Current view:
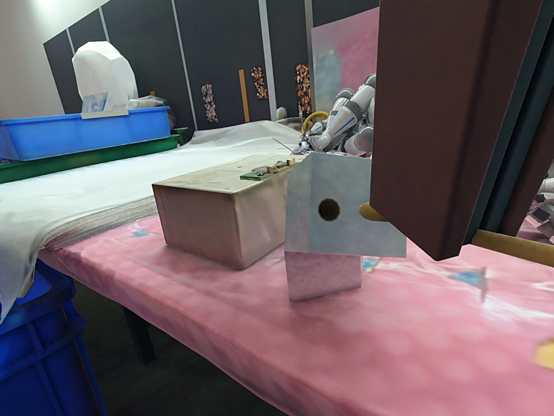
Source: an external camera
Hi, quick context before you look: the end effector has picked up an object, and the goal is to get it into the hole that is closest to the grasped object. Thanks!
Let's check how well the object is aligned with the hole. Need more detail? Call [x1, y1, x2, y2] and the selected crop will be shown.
[270, 160, 390, 280]
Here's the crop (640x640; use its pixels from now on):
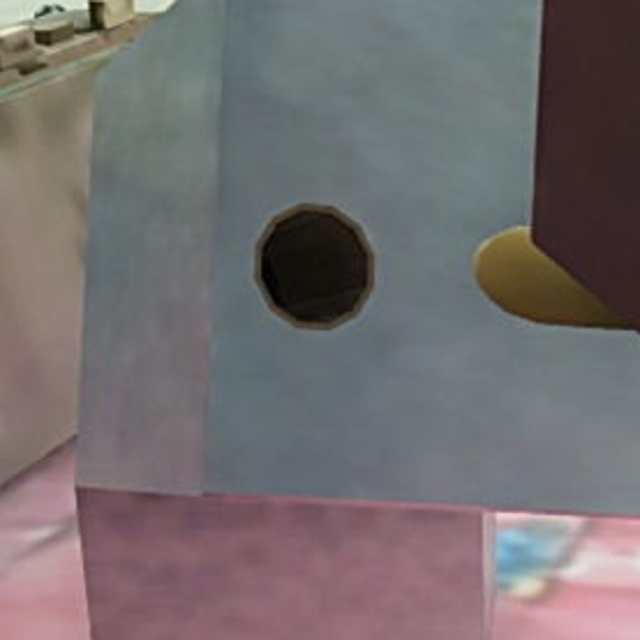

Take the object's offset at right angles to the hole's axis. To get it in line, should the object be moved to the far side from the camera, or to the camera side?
To the far side from the camera, 4.3 mm.

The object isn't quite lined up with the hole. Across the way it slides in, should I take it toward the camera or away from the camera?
away

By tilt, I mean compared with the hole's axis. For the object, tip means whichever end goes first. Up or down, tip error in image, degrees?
Up 14°

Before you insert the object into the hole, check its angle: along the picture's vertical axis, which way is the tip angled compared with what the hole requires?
Up
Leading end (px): (491,262)
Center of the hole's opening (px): (315,266)
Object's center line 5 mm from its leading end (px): (543,275)
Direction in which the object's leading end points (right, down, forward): [-0.25, -0.12, 0.96]
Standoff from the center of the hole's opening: 33.8 mm
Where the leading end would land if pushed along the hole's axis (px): (271,316)
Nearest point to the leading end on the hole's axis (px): (548,195)
